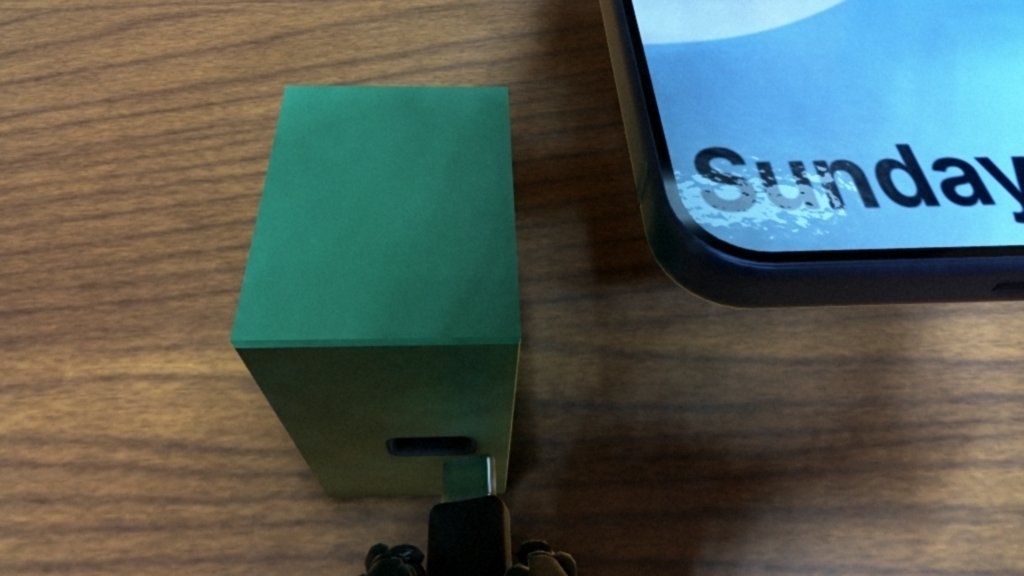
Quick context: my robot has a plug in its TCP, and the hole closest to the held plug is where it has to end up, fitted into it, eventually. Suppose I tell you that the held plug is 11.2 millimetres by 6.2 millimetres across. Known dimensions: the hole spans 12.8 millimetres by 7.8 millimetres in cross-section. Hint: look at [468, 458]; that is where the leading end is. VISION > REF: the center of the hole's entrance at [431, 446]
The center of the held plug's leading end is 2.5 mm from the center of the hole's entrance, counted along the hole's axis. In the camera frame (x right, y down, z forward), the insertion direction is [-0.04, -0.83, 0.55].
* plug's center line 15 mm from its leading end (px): [468, 555]
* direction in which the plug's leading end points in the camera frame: [-0.05, -0.72, 0.69]
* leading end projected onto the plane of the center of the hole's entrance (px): [468, 442]
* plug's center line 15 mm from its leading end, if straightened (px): [469, 561]
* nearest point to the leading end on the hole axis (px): [431, 462]

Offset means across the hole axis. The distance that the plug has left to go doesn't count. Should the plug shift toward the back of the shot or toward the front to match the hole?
Toward the back

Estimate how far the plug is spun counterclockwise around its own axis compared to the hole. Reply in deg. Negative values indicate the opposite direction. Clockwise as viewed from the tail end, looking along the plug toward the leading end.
17

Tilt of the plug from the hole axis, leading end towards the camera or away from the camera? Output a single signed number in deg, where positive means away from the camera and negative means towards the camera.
10

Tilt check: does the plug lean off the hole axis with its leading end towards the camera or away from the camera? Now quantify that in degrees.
away, 10 degrees

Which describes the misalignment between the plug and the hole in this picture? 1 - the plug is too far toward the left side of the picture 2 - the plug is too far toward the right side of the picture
2
